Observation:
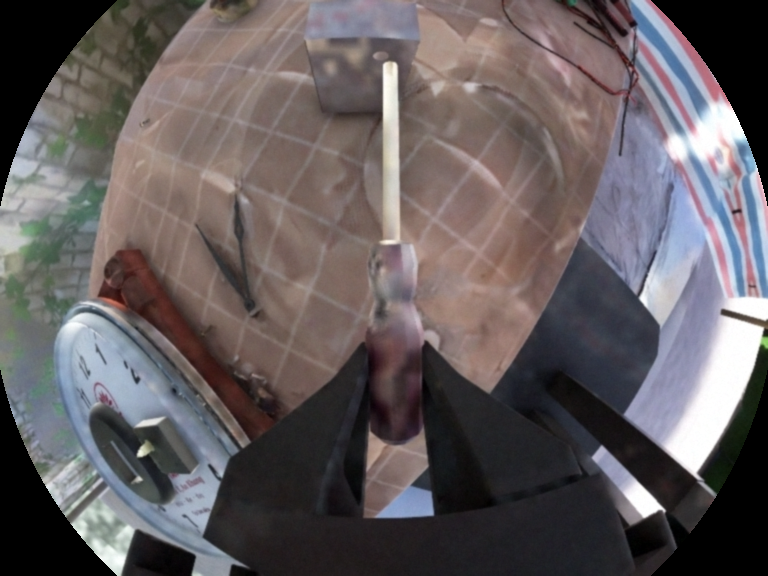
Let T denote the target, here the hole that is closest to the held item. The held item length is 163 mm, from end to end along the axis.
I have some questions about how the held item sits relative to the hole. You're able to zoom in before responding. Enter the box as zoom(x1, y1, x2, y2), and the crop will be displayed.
zoom(350, 10, 450, 110)
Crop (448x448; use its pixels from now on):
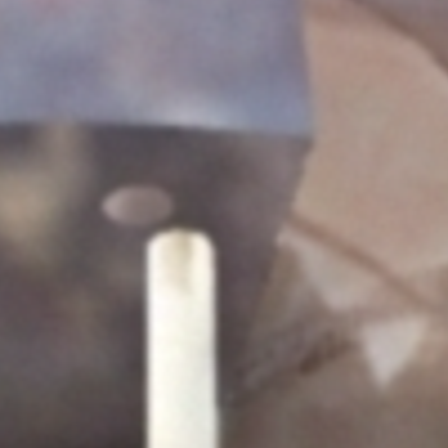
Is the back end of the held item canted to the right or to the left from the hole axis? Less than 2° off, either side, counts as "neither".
neither
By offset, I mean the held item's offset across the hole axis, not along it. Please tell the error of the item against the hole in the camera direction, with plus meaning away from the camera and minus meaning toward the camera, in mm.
-4 mm
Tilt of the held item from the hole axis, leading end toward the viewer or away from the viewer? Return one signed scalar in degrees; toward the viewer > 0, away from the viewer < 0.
-1.9
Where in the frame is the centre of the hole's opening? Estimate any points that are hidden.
(139, 205)
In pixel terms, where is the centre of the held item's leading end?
(179, 248)
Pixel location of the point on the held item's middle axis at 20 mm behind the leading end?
(188, 400)
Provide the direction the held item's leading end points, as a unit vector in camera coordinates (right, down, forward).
[-0.03, -0.99, -0.11]
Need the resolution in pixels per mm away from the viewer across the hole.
5.6
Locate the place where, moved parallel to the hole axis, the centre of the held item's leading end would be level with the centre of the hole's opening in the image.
(177, 182)
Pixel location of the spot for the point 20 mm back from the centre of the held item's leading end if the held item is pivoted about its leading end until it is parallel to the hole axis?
(185, 404)
